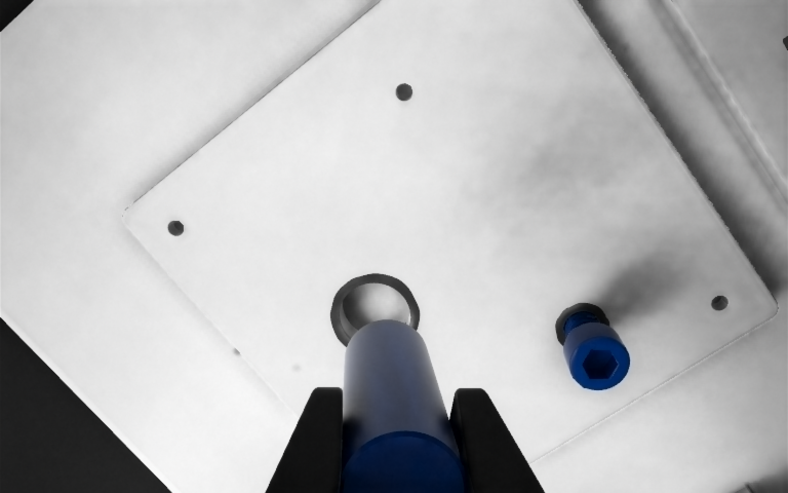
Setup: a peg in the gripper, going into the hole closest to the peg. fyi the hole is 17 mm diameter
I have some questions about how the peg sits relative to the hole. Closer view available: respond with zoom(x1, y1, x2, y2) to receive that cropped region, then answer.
zoom(200, 123, 570, 493)
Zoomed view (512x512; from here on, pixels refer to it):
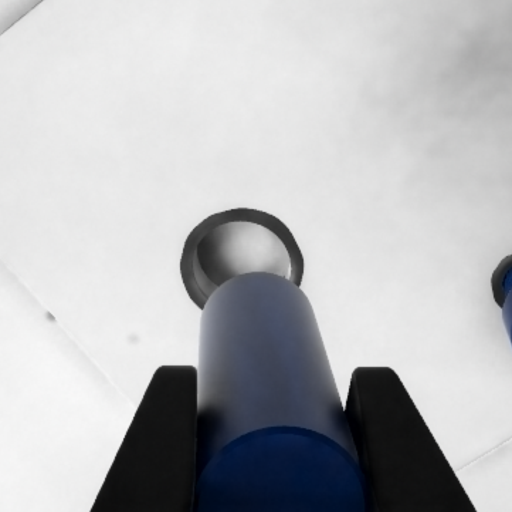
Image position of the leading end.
(257, 327)
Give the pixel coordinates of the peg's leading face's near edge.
(265, 271)
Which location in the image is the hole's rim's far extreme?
(235, 312)
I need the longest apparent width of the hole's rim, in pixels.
99
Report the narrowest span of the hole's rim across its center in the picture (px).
91
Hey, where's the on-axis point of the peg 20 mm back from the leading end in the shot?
(265, 383)
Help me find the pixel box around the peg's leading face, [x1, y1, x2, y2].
[199, 270, 315, 381]
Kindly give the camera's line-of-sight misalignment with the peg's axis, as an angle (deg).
20
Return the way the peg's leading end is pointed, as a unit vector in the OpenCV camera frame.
[-0.05, -0.18, 0.98]
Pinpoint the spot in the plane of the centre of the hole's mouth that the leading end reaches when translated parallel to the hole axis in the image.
(268, 236)
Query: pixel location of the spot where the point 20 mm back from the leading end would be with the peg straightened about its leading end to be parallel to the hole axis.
(248, 403)
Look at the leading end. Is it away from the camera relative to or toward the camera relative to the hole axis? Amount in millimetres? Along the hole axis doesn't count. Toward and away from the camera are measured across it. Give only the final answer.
6.4 mm toward
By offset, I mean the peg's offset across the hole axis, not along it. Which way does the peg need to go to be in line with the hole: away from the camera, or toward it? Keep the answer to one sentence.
It needs to go away from the camera.
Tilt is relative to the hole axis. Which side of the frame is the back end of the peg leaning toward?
Right
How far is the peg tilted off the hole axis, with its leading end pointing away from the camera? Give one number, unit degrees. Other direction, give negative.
+8
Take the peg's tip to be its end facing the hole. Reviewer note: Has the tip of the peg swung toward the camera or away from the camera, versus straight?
The tip has swung 8° away from the camera.
